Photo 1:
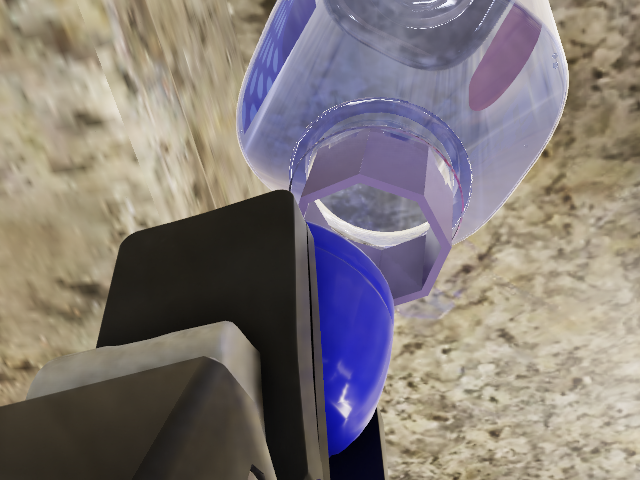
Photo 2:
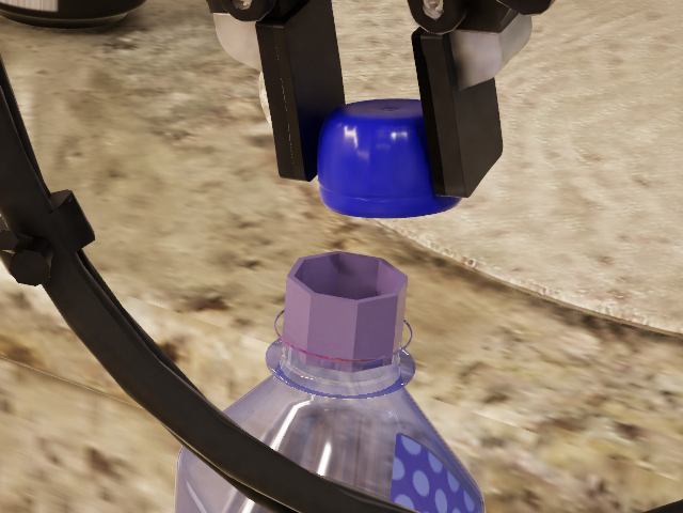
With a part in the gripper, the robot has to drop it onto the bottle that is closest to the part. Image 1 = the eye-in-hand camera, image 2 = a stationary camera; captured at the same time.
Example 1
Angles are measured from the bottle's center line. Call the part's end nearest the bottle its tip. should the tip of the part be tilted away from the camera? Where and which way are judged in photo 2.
yes

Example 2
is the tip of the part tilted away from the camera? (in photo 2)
no

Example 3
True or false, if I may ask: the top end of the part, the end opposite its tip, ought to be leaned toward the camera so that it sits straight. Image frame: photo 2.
True

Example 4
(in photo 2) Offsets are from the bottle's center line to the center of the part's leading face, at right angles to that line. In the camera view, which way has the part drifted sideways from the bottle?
To the right

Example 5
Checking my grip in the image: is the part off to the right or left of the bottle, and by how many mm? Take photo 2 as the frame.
Right, 8.1 mm

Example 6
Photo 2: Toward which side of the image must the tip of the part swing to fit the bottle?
Left

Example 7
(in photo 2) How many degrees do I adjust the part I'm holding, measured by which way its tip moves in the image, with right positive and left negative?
-6.6°

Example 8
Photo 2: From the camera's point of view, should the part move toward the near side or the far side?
Toward the near side.
